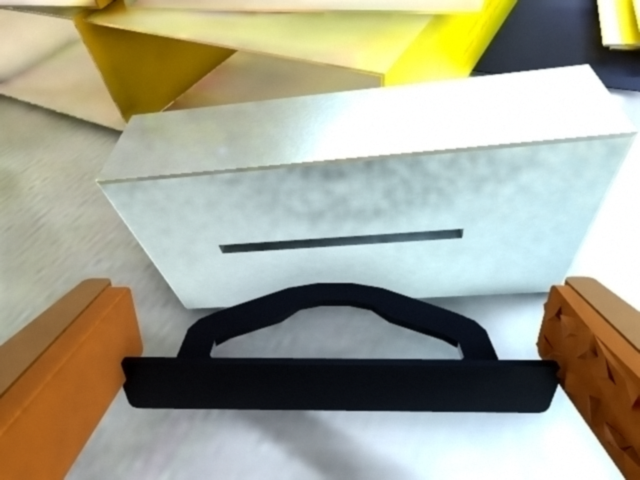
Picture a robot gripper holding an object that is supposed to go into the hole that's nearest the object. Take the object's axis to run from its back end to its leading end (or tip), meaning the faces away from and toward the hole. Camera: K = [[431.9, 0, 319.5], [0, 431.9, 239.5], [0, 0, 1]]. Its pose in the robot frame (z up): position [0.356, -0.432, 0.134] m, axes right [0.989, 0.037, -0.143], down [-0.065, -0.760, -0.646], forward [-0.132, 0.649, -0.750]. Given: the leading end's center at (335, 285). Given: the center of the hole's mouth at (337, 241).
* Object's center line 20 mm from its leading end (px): (335, 364)
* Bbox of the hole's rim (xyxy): [218, 228, 463, 253]
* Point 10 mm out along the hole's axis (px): (336, 280)
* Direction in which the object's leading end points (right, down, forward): [0.03, -0.51, 0.86]
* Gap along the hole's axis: 11.3 mm
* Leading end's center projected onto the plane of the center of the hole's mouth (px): (335, 241)
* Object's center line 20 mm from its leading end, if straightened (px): (333, 386)
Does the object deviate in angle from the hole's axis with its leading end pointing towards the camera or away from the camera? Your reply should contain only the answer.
Away
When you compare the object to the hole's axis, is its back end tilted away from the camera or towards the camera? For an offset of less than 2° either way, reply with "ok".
Towards
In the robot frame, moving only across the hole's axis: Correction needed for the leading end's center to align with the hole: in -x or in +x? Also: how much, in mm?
+x, 0.3 mm
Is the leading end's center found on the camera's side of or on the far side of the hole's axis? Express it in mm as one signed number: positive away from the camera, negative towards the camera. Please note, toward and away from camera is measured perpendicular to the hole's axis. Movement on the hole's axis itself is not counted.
0.0
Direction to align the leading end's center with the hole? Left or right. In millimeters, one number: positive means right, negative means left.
0.3
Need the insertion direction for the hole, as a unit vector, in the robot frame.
[0.00, 1.00, 0.00]
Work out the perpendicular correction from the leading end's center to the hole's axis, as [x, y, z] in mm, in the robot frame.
[0.3, 0.0, 0.0]
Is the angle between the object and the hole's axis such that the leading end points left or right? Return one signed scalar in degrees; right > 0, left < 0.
-1
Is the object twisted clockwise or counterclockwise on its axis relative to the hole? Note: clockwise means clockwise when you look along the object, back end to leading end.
Clockwise
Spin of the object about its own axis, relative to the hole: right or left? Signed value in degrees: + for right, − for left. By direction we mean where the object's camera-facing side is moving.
7
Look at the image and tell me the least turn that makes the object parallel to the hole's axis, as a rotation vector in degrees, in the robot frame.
[18, 0, -3]
